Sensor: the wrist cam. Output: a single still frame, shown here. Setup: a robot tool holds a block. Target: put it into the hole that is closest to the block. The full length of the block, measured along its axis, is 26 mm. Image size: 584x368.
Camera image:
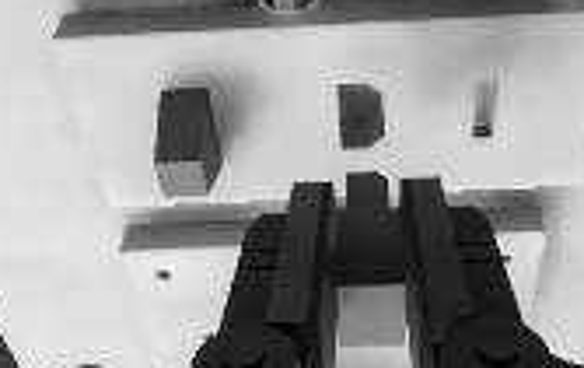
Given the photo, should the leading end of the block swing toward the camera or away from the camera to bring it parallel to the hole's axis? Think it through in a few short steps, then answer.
Leading end at [367, 198]
20 mm back along its center line: [370, 287]
If it were straight, that would be at [373, 280]
The difference has a component of 7.3 px away from the camera
At about 3.47 px/mm, that's 7.3 / 3.47 = 2.1 mm
Its back end leans asin(2.1 / 20) = 6° that way, so its leading end points toward the camera
=> Away
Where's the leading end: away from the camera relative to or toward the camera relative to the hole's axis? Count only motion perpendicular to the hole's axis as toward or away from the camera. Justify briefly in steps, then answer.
Leading end at [367, 198], hole at [362, 117]
Gap along the axis ≈ 20.8 mm
Pushed straight in, it lands at [363, 130]
Its miss has a component of 13.0 px away from the camera
Scale that way ≈ 3.43 px/mm
Offset = 13.0 / 3.43 = 3.8 mm
=> Away
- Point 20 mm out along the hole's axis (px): [366, 182]
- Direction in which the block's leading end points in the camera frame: [0.00, -0.70, 0.72]
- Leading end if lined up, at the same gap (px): [366, 185]
